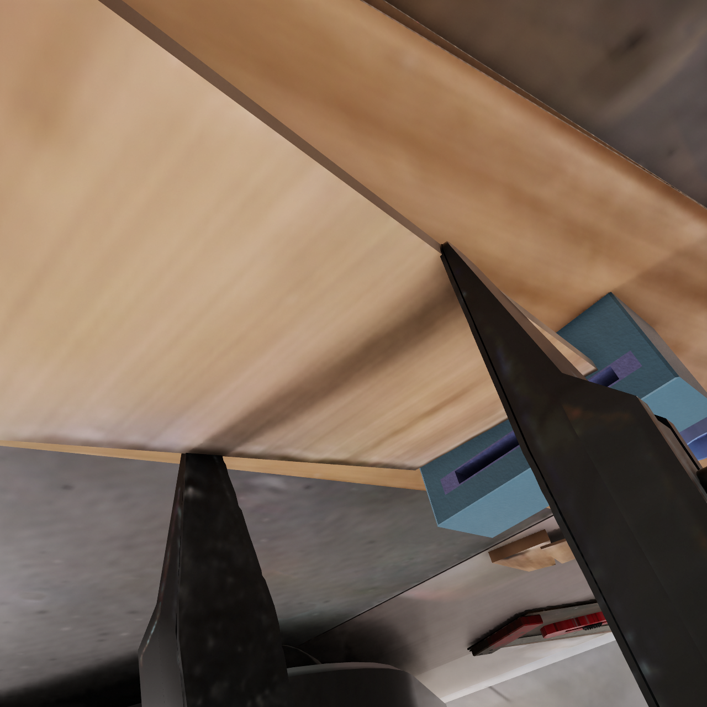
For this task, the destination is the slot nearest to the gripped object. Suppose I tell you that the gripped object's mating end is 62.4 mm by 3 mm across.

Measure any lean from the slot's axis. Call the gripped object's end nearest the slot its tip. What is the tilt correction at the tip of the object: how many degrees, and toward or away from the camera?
14° toward the camera

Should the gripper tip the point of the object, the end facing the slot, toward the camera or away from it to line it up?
Toward the camera

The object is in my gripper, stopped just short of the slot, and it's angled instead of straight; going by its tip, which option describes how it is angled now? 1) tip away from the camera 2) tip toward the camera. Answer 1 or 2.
1

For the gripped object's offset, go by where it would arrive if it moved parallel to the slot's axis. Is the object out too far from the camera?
No

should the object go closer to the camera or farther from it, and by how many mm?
farther from the camera, 5 mm

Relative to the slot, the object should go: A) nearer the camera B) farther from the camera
B

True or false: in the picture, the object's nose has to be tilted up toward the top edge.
False

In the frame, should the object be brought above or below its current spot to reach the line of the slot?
Above

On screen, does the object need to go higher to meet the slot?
Yes

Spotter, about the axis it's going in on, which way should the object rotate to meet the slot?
Counterclockwise
